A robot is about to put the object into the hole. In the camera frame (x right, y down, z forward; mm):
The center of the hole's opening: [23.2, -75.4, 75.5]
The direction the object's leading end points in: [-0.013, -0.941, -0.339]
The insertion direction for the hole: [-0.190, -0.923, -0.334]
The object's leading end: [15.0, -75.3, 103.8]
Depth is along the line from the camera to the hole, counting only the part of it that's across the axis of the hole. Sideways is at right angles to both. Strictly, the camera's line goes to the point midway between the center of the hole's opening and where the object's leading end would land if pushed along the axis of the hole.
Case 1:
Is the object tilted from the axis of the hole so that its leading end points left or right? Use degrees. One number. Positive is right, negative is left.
10
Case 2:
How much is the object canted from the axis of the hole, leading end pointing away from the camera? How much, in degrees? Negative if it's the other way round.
2
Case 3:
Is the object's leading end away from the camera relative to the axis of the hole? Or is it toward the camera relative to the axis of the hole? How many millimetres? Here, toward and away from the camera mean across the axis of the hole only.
away, 23.5 mm
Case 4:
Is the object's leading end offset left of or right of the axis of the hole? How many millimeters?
left, 15.8 mm
